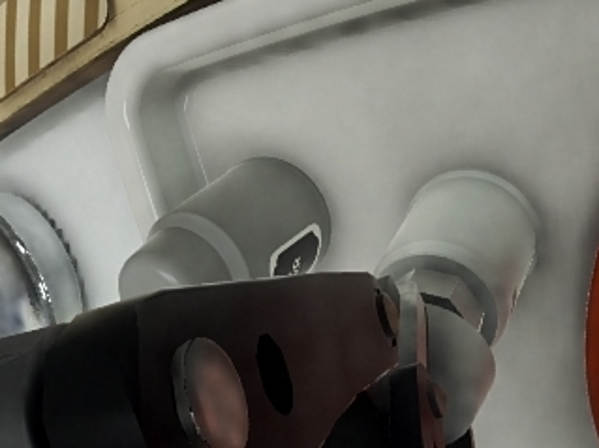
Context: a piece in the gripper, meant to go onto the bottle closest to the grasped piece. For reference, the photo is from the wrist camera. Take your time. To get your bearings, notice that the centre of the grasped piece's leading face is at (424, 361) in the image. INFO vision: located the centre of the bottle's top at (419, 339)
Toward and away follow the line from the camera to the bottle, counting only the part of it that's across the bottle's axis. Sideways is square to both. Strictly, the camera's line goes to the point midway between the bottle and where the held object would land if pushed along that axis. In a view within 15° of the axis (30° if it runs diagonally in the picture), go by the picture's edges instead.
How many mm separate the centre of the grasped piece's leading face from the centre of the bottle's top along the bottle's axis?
2.9 mm
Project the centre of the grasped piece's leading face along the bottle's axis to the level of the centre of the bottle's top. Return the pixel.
(427, 355)
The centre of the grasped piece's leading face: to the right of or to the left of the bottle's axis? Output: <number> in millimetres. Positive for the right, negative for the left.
3.3
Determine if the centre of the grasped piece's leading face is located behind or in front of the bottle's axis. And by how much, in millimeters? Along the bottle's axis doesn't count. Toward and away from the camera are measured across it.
behind, 2.8 mm
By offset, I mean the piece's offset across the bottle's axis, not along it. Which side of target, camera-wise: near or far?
Far.
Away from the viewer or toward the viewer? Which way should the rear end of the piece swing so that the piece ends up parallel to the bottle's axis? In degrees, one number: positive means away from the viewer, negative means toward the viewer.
-6
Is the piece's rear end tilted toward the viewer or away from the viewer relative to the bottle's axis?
away
